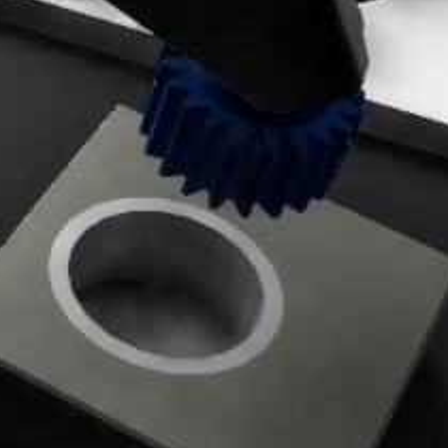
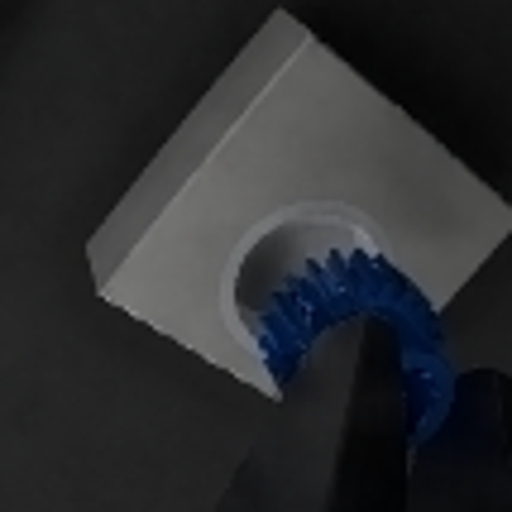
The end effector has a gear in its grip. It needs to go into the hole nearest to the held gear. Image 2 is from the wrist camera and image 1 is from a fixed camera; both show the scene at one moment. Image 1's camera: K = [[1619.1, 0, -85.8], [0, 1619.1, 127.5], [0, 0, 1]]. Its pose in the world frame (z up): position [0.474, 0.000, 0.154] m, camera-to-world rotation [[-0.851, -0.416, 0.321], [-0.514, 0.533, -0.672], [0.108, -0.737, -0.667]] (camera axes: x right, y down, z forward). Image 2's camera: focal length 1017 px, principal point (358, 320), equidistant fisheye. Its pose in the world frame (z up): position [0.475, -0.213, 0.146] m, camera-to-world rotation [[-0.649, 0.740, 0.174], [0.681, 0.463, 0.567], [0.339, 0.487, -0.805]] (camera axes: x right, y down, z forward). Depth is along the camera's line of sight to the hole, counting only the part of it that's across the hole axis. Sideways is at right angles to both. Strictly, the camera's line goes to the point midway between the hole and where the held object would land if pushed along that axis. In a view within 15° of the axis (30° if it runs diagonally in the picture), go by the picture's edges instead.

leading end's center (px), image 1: (237, 145)
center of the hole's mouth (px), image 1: (166, 281)
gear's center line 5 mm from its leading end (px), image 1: (249, 113)
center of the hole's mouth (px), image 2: (309, 285)
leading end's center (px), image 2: (336, 323)
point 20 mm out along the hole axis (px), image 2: (353, 352)
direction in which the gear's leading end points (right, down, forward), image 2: [-0.37, -0.46, 0.81]
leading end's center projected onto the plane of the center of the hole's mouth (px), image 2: (294, 259)
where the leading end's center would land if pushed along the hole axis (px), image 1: (197, 264)
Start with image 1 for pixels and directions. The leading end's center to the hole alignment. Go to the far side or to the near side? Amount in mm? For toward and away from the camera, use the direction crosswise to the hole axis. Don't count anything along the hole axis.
near side, 4.3 mm
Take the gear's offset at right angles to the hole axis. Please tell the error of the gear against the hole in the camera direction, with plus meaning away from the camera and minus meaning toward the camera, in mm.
+4.3 mm
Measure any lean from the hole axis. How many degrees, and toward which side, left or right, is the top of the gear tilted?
2 degrees, right
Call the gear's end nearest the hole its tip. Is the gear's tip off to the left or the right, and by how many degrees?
The left, 2°
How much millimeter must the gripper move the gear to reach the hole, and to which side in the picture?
2.9 mm to the left
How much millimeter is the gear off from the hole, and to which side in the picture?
2.9 mm to the right
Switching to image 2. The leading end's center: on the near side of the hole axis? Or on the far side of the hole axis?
near side
